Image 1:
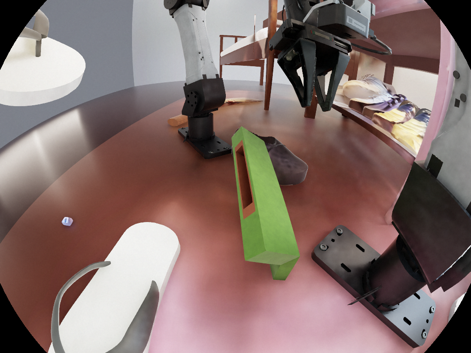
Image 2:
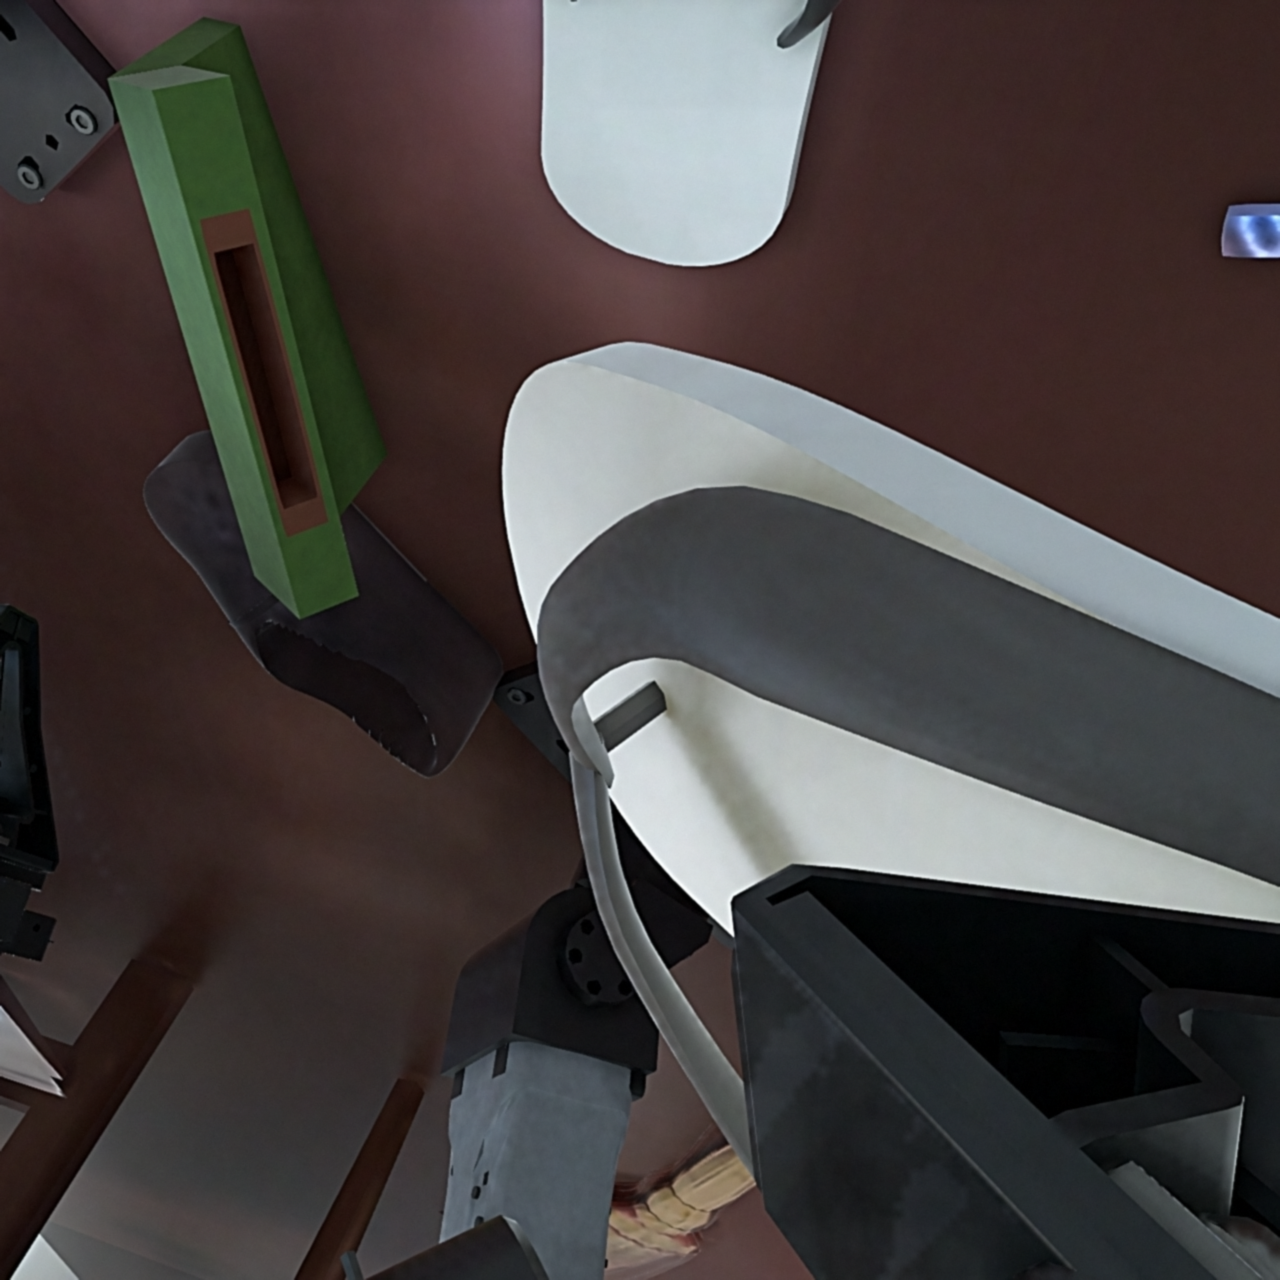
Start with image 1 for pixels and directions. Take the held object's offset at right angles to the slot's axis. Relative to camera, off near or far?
Near
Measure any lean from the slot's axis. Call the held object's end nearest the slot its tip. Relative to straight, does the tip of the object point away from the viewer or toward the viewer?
away
